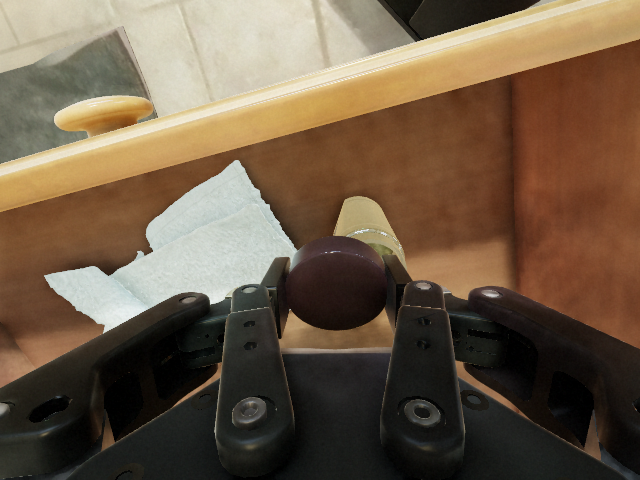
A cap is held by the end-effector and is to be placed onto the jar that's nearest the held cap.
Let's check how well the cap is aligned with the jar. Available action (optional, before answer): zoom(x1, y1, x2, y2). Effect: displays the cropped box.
zoom(180, 140, 440, 400)
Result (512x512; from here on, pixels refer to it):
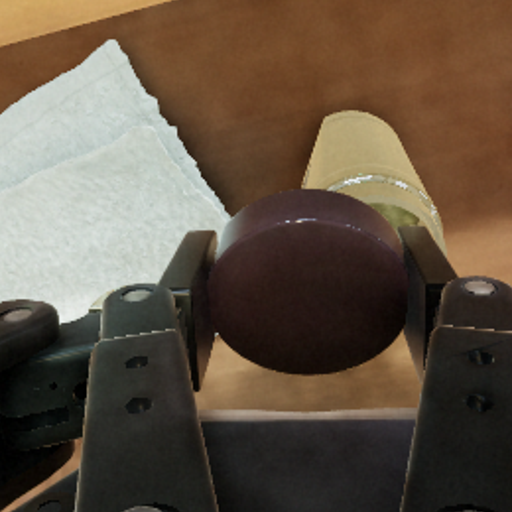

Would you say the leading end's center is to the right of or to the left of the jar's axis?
left

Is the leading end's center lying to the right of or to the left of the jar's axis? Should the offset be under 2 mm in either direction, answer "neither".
left

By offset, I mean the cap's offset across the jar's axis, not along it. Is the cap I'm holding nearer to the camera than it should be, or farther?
It's nearer than it should be.

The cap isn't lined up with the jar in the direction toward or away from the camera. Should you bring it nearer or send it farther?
Farther

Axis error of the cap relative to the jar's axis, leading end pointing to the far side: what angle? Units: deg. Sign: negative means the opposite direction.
-11

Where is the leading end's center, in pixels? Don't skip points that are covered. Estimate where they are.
(307, 270)

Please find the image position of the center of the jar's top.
(373, 263)

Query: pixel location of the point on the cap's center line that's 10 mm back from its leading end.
(308, 299)

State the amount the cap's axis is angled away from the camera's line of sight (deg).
39

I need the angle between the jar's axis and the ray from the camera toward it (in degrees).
28

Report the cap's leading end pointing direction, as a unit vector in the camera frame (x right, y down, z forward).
[0.03, -0.53, 0.85]

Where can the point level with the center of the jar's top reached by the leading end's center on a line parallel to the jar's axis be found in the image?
(307, 232)
